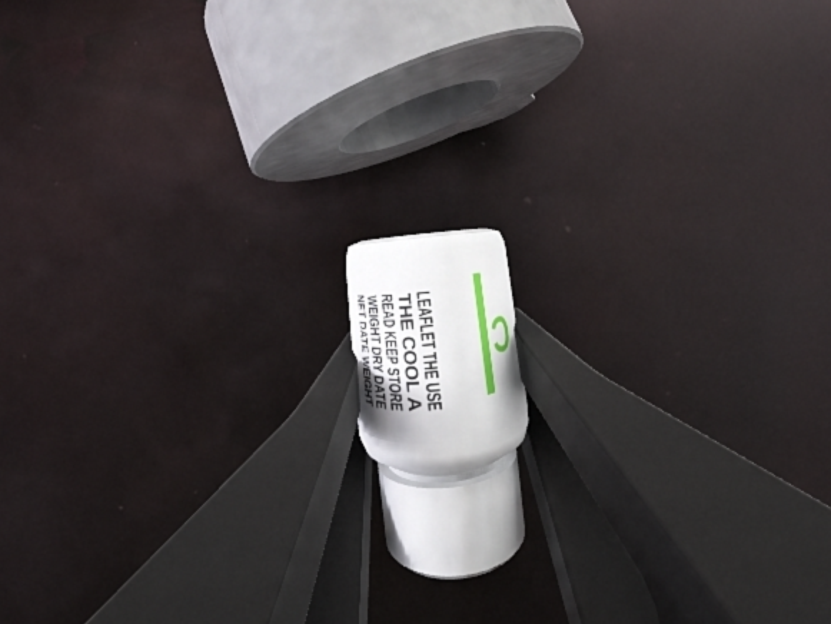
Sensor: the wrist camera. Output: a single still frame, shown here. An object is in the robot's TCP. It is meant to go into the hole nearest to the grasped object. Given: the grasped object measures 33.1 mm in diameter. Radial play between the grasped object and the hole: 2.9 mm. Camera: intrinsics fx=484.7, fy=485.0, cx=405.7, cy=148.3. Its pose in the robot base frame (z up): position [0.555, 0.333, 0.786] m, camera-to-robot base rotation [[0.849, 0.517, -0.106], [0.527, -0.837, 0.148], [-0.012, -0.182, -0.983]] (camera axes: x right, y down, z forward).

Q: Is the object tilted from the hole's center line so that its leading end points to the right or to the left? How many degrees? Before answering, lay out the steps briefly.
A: Leading end at (423, 235)
50 mm back along its center line: (451, 500)
If it were straight, that would be at (516, 481)
The difference has a component of 66.7 px to the left
At about 5.2 px/mm, that's 66.7 / 5.2 = 12.8 mm
Its rear end leans asin(12.8 / 50) = 15° that way, so its leading end points to the right
Answer: 15° right

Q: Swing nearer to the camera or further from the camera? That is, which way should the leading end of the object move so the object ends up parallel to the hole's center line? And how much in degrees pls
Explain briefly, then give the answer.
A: If it were straight, the object would be seen about 90° from end-on
It's seen about 89° from end-on
Its rear end leans 90 - 89 = 1° nearer to the camera, so its leading end points further from the camera
Answer: 1° nearer

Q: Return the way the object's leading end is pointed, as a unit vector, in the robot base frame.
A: [-0.61, 0.79, -0.02]

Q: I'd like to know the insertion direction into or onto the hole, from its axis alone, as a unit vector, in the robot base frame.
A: [-0.79, 0.61, 0.00]
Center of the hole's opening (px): (420, 120)
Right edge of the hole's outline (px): (499, 89)
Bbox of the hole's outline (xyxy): [338, 80, 499, 153]
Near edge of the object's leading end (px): (419, 233)
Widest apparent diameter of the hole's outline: 172 px
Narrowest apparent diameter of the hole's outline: 38 px
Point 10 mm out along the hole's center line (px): (436, 160)
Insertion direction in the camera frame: [-0.35, -0.92, 0.17]
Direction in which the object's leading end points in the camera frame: [-0.10, -0.97, 0.20]
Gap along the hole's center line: 24.5 mm
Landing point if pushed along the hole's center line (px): (383, 129)
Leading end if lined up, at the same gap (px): (460, 221)
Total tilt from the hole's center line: 15°
